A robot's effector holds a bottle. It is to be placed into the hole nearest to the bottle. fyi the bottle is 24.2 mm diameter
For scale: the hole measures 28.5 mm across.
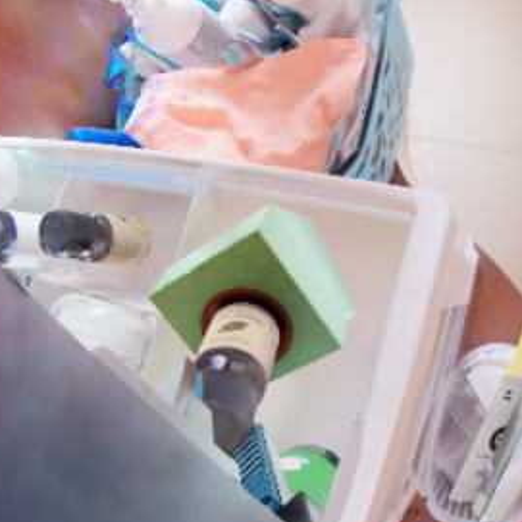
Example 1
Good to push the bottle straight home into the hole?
Not yet. Swing the bottle's rear end 5 degrees away from the camera, pivoting on its leading end. Then guide it straight in.
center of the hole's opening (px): x=246, y=329
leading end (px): x=244, y=333
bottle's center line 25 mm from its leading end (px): x=231, y=369
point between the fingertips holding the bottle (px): x=208, y=416
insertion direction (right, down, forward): [0.24, -0.43, 0.87]
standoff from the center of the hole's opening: 3 mm
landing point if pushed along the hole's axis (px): x=246, y=328
